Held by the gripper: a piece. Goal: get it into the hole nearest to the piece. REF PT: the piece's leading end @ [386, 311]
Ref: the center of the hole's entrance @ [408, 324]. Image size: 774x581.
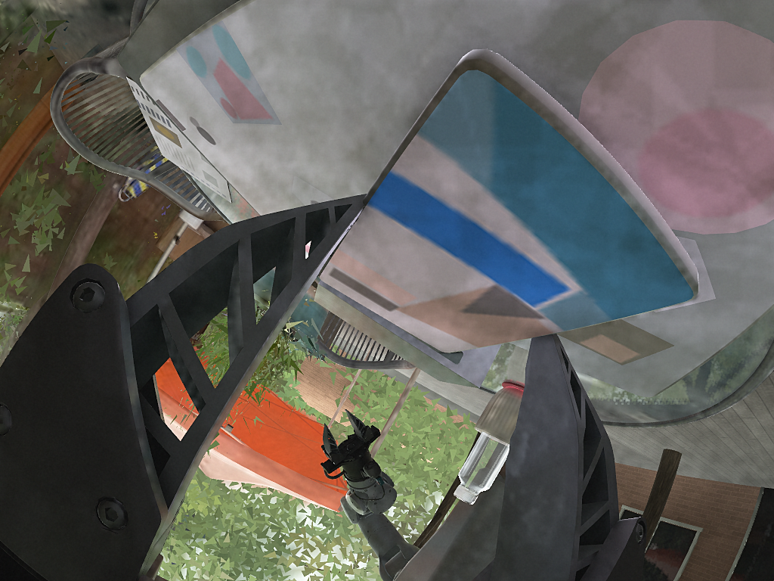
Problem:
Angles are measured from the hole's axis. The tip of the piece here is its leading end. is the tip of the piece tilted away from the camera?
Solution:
no
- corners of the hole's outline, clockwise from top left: [354, 280], [464, 353], [457, 365], [346, 292]
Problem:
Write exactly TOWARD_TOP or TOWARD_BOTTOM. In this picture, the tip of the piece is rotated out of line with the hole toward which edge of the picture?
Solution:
TOWARD_BOTTOM
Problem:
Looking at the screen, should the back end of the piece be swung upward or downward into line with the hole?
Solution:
downward
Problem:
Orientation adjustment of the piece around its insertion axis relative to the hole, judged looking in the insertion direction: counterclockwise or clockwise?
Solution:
clockwise
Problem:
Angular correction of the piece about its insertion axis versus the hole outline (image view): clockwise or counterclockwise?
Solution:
clockwise
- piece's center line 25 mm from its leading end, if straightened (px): [404, 303]
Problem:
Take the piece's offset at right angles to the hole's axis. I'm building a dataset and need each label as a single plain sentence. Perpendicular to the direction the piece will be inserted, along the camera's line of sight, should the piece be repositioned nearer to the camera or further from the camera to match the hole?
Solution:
It should be repositioned further from the camera.
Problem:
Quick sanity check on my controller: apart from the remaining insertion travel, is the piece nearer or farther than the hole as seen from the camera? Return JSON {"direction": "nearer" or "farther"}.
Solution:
{"direction": "nearer"}
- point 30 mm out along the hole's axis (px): [431, 318]
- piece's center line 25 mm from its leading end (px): [412, 298]
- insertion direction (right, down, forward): [-0.24, 0.17, 0.96]
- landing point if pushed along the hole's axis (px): [376, 316]
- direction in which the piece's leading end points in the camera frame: [-0.36, 0.24, 0.90]
